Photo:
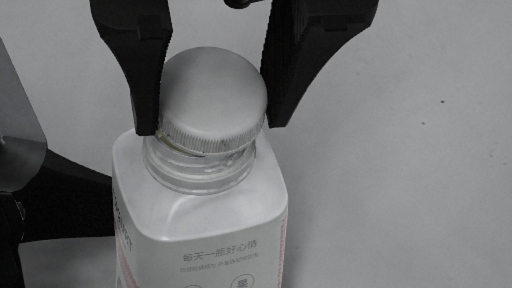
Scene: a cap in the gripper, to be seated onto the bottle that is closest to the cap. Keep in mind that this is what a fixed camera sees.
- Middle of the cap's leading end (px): (207, 109)
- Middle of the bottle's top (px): (199, 120)
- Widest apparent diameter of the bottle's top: 102 px
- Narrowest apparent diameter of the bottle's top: 73 px
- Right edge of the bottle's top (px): (250, 120)
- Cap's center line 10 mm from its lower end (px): (211, 92)
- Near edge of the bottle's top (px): (199, 157)
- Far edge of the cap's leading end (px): (209, 63)
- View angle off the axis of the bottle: 44°
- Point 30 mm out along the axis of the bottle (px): (200, 58)
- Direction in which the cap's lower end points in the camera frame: [-0.13, 0.55, 0.82]
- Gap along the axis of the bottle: 6 mm
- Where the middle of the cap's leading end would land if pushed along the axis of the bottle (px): (207, 120)

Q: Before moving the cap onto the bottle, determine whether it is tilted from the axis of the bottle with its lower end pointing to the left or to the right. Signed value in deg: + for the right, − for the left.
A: -6

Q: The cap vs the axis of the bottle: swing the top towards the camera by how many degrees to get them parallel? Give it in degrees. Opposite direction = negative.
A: -9

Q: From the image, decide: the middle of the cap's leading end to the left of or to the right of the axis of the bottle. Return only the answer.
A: Right

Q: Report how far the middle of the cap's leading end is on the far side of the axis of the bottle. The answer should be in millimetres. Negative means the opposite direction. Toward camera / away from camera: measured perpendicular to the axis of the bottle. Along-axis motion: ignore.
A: 0

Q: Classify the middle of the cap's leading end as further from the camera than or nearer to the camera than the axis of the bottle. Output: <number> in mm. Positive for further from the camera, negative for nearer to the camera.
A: 0
